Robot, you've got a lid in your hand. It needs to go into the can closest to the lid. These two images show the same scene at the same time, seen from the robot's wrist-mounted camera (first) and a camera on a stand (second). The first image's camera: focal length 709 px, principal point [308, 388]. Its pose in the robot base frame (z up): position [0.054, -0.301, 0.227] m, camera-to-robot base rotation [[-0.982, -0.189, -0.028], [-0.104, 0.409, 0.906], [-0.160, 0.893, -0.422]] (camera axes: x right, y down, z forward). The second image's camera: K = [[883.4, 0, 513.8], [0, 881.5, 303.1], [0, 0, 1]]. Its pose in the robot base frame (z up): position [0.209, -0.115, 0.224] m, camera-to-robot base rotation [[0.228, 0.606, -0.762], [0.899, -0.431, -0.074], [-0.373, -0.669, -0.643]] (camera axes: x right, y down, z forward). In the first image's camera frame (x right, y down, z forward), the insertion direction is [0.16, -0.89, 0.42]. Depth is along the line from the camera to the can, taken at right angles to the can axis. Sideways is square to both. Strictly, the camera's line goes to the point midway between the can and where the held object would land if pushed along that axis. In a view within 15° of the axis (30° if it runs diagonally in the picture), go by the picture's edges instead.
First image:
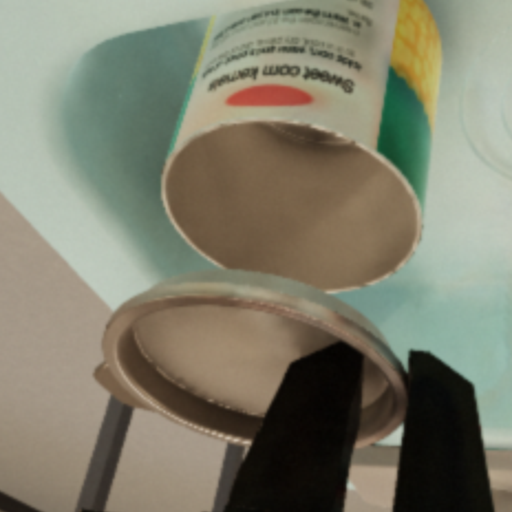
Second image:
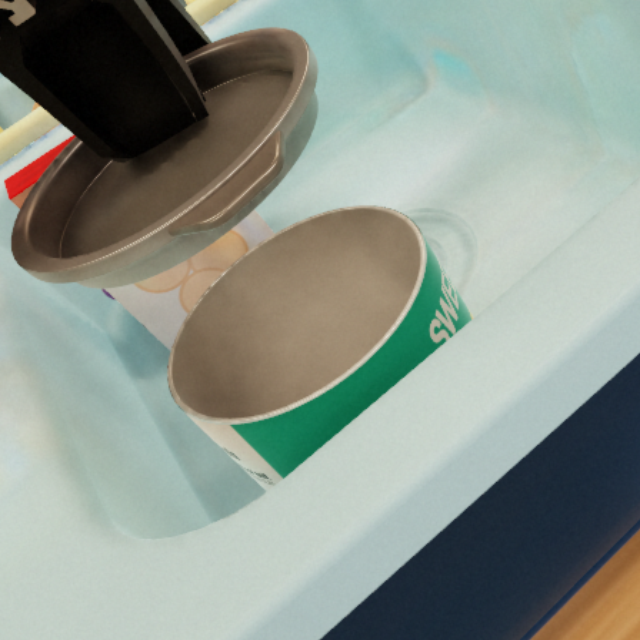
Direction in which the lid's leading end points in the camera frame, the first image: [0.17, -0.86, 0.47]
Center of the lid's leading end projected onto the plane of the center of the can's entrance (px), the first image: [291, 219]
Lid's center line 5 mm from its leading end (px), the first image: [258, 372]
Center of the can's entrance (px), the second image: [293, 303]
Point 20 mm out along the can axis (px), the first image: [274, 293]
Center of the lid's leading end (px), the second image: [190, 174]
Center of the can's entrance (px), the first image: [290, 219]
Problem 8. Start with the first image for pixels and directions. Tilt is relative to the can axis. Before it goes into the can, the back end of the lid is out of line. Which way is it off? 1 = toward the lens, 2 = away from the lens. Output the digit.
1
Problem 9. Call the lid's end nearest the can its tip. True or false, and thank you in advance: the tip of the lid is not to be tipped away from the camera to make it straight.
True
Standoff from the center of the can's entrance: 35 mm
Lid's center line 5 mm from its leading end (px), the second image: [172, 154]
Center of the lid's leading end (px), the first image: [263, 351]
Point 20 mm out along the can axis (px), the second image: [237, 233]
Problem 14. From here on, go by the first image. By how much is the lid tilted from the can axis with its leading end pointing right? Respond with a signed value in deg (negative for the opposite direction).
1
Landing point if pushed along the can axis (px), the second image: [292, 302]
